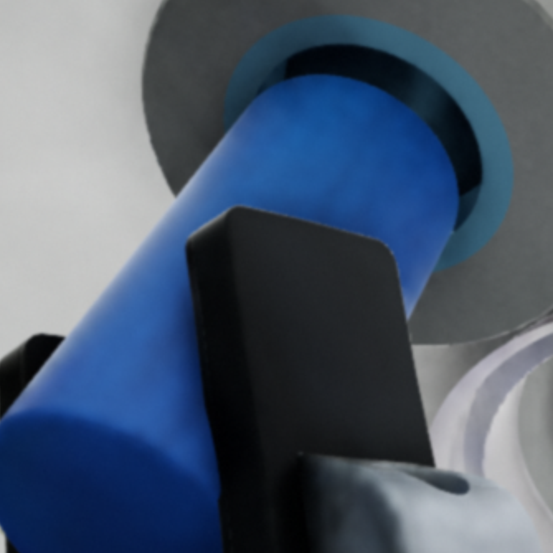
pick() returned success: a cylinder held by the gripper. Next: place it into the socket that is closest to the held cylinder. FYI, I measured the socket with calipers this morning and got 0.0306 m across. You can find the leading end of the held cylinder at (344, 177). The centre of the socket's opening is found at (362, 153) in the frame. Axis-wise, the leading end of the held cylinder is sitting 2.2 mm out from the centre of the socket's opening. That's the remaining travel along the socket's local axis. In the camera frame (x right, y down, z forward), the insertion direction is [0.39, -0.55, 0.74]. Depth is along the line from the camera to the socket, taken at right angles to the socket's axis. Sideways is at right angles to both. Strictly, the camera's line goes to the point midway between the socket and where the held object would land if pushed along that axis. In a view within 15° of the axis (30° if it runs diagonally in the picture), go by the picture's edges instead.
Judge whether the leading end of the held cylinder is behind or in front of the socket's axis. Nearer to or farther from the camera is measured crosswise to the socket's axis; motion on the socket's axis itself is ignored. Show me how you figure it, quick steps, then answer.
Leading end at (344, 177), socket at (362, 153)
Gap along the axis ≈ 2.2 mm
Pushed straight in, it lands at (350, 167)
Its miss has a component of 18.8 px away from the viewer
Scale that way ≈ 6.19 px/mm
Offset = 18.8 / 6.19 = 3.0 mm
Answer: Behind

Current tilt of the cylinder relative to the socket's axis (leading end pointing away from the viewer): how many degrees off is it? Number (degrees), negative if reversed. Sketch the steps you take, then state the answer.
If it were straight, the cylinder would be seen about 40° from end-on
It's seen about 41° from end-on
Its rear end leans 41 - 40 = 1° away from the viewer, so its leading end points toward the viewer
Answer: -1

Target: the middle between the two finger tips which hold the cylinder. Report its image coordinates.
(184, 300)

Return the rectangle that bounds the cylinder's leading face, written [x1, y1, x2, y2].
[236, 73, 460, 272]

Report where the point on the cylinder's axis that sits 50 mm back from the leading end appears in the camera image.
(159, 459)

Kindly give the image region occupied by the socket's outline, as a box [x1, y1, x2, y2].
[250, 43, 481, 252]

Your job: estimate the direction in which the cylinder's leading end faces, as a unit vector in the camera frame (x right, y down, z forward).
[0.39, -0.55, 0.73]

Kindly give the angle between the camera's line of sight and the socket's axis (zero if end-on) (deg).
39 degrees

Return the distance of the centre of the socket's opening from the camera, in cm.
16.2 cm

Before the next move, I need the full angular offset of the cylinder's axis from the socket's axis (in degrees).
0 degrees
